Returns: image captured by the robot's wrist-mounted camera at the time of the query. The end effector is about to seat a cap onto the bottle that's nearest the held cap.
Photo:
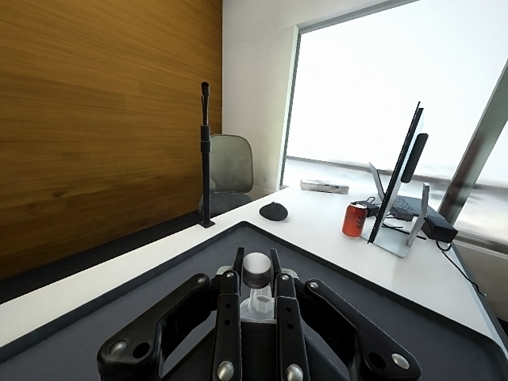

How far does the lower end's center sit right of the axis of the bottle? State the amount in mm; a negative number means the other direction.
-9.5
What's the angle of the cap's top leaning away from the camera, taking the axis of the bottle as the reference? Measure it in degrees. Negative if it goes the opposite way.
-0.9
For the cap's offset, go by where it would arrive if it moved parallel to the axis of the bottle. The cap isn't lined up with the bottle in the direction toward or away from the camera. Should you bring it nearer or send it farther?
Farther
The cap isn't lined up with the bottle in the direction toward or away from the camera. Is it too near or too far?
Too near
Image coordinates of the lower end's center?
(255, 276)
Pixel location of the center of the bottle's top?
(264, 293)
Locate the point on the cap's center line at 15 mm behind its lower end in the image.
(256, 263)
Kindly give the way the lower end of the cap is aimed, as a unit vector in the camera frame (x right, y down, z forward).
[-0.05, 0.94, 0.34]
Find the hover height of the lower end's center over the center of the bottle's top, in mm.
28.2 mm
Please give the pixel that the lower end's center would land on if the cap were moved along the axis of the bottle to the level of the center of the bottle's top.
(253, 298)
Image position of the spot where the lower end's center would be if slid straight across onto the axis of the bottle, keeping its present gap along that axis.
(266, 271)
